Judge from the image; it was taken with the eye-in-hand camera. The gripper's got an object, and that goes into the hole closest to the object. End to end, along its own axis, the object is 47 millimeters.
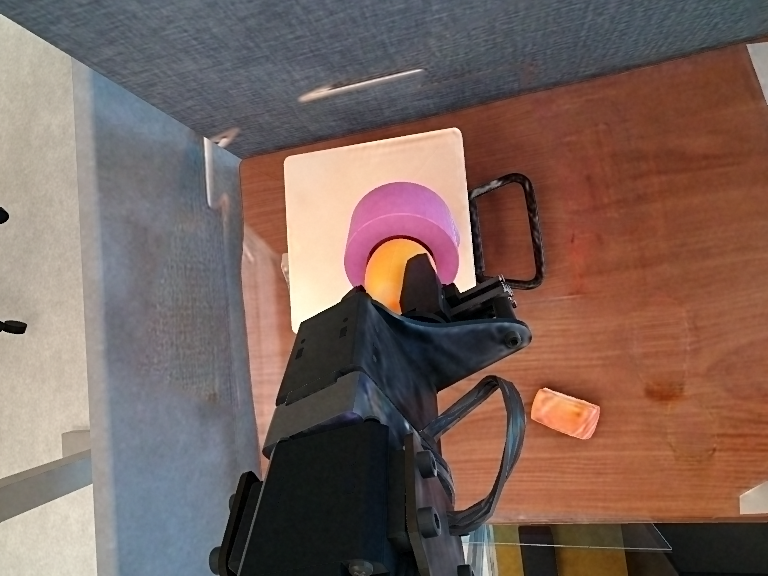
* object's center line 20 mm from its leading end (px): [397, 283]
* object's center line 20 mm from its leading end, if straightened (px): [402, 295]
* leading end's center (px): [402, 272]
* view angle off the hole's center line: 34 deg
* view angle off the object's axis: 18 deg
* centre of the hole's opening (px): [401, 265]
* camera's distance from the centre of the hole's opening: 24.1 cm
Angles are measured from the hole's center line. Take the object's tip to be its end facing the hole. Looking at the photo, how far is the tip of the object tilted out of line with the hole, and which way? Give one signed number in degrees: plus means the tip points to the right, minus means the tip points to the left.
8°
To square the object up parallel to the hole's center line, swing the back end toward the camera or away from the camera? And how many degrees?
away, 18 deg
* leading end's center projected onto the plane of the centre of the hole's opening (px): [402, 265]
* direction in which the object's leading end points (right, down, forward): [0.17, -0.32, 0.93]
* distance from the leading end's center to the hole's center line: 0.7 mm
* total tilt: 20 deg
